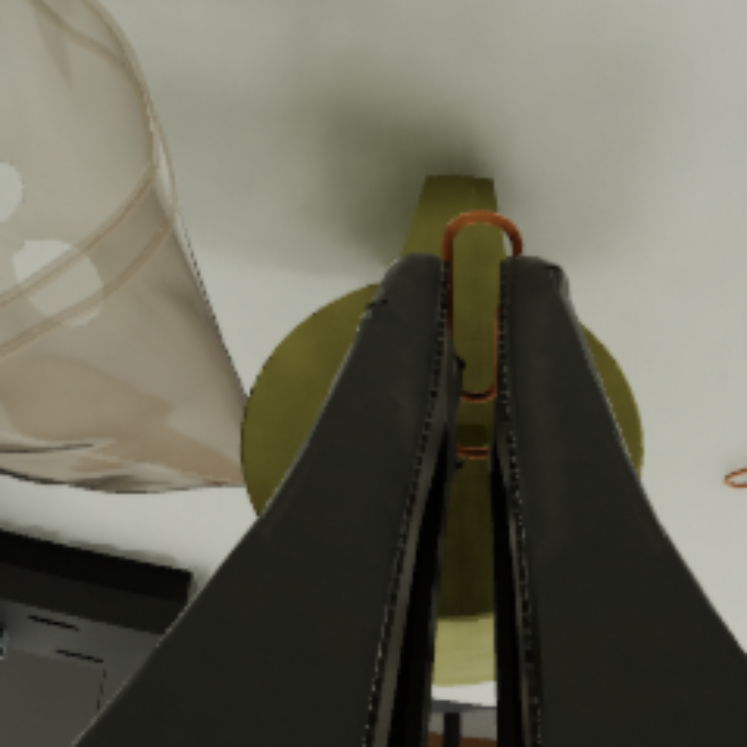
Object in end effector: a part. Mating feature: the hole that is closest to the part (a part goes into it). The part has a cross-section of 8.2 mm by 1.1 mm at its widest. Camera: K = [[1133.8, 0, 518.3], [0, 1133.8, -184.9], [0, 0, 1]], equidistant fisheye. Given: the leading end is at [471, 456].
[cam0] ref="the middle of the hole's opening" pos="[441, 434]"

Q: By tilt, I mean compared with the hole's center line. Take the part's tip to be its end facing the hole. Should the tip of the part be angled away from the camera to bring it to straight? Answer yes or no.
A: yes
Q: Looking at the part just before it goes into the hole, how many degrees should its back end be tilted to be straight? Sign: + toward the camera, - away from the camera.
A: +18°
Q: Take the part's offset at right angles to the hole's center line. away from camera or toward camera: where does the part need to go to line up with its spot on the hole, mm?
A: away from camera, 5.1 mm
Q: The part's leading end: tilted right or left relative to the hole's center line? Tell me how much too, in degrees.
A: Left, 1°
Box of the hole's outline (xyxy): [393, 420, 488, 447]
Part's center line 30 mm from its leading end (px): [476, 224]
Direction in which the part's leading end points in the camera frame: [-0.04, 0.96, 0.28]
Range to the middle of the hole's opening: 12.5 cm
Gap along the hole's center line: 5.3 mm
